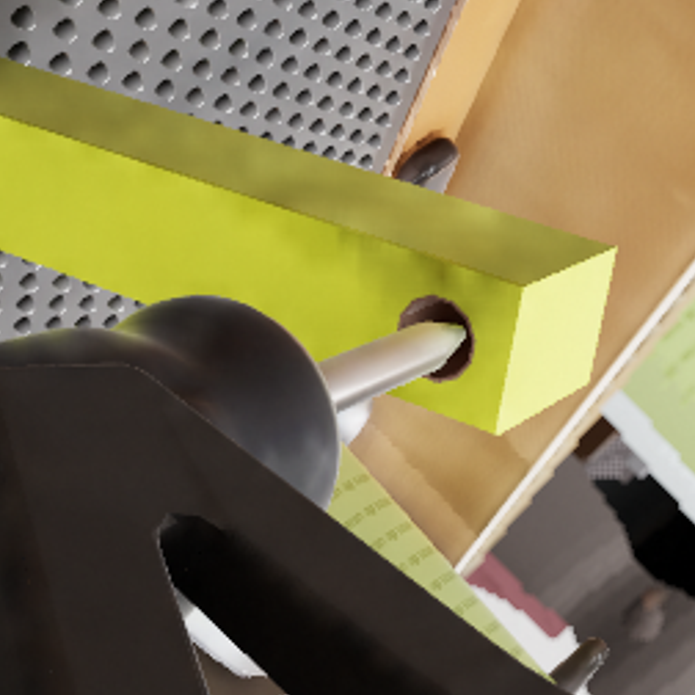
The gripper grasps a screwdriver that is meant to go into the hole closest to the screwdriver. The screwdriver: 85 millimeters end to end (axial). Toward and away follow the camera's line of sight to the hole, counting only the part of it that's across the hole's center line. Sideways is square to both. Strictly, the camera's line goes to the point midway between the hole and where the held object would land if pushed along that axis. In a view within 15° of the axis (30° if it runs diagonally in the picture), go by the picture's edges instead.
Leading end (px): (460, 332)
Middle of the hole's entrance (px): (435, 338)
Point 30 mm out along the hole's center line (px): (271, 411)
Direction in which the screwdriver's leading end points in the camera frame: [0.49, -0.16, 0.86]
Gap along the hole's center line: 0.002 m
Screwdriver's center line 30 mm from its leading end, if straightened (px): (297, 405)
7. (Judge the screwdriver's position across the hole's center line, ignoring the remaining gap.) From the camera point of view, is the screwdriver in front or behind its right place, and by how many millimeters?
In front, 4 mm
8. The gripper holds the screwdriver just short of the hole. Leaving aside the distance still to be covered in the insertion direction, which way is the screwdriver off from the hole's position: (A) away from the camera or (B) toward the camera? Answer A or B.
B
